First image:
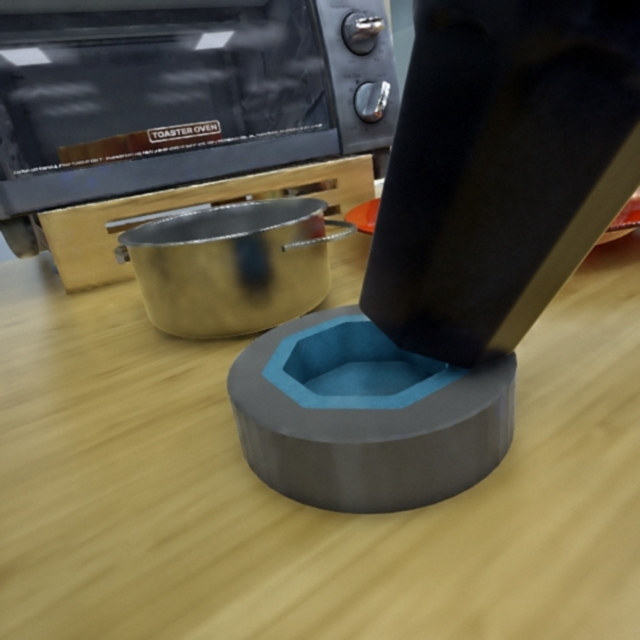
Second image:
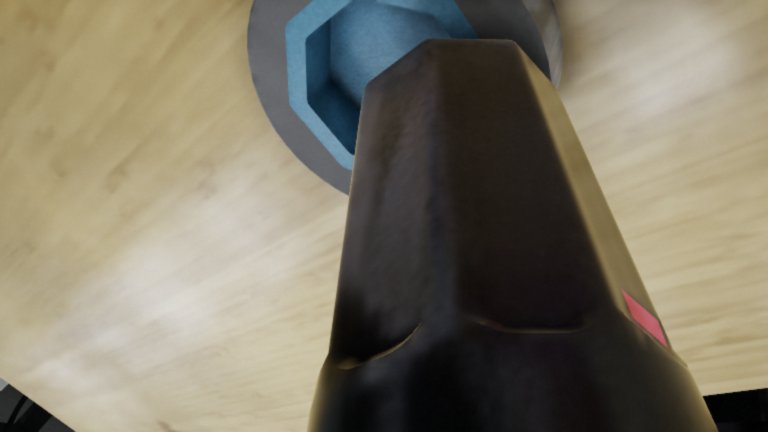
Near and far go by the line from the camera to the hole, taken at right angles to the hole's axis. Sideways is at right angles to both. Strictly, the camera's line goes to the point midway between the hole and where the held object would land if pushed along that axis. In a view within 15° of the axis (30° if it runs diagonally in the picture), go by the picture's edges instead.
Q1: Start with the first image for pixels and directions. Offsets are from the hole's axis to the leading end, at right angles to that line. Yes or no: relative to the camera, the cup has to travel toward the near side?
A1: Yes
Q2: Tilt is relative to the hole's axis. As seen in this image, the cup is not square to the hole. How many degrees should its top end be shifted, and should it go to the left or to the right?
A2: 21 degrees, to the left
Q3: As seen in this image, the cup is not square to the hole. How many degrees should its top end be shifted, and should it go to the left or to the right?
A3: 21 degrees, to the left
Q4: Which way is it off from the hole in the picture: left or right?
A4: Right
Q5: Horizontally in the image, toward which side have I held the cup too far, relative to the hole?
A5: The right.
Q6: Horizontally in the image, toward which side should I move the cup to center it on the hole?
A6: The left.
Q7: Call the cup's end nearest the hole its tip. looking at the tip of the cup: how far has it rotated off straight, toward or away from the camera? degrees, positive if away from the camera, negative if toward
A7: +12°
